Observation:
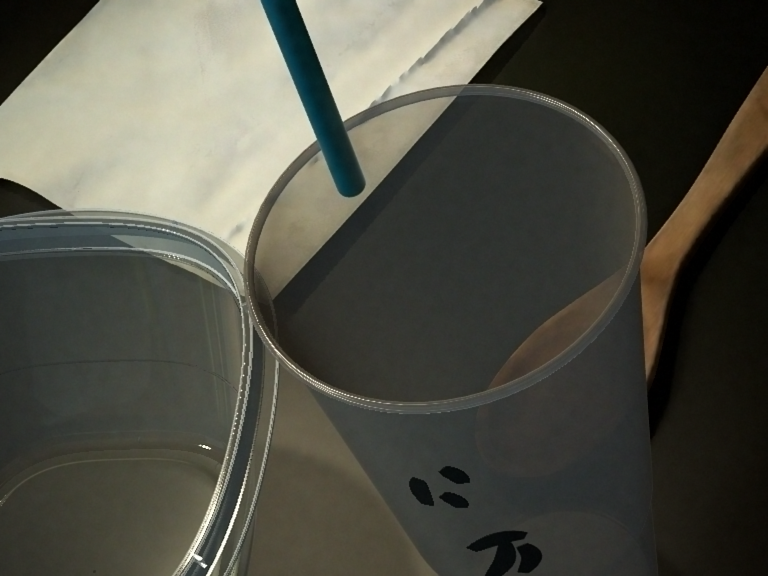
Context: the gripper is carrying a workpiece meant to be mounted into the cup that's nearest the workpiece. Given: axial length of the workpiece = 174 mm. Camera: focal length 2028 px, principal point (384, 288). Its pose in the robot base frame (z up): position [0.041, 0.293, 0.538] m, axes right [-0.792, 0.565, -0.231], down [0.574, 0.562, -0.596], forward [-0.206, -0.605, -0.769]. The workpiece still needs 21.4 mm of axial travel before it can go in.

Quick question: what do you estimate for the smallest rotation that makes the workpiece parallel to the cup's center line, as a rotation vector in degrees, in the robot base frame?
[0, -1, 0]
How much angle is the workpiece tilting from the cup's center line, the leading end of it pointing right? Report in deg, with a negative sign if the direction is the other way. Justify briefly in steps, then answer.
Leading end at (352, 187)
50 mm back along its center line: (293, 38)
If it were straight, that would be at (294, 37)
The difference has a component of 2.0 px left
At about 4.75 px/mm, that's 2.0 / 4.75 = 0.4 mm
Its rear end leans asin(0.4 / 50) = 0° that way
Answer: 0
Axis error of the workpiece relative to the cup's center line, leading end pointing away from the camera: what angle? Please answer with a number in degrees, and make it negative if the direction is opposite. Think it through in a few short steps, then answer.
If it were straight, the workpiece would be seen about 43° from end-on
It's seen about 43° from end-on
Its rear end leans 43 - 43 = 0°
Answer: 0
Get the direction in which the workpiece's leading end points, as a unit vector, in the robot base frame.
[-0.01, 0.00, -1.00]
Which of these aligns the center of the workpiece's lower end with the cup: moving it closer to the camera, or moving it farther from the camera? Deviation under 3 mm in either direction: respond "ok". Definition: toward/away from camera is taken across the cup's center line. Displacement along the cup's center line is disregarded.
closer
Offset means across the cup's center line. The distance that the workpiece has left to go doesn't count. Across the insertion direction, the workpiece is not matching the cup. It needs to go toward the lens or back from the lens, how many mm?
Toward the lens, 4.5 mm.
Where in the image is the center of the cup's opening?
(440, 236)
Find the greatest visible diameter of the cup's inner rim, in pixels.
392
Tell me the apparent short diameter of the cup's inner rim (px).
299
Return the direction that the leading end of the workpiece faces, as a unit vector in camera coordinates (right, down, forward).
[0.24, 0.59, 0.77]
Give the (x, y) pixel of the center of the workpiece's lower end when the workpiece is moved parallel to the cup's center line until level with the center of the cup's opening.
(374, 245)
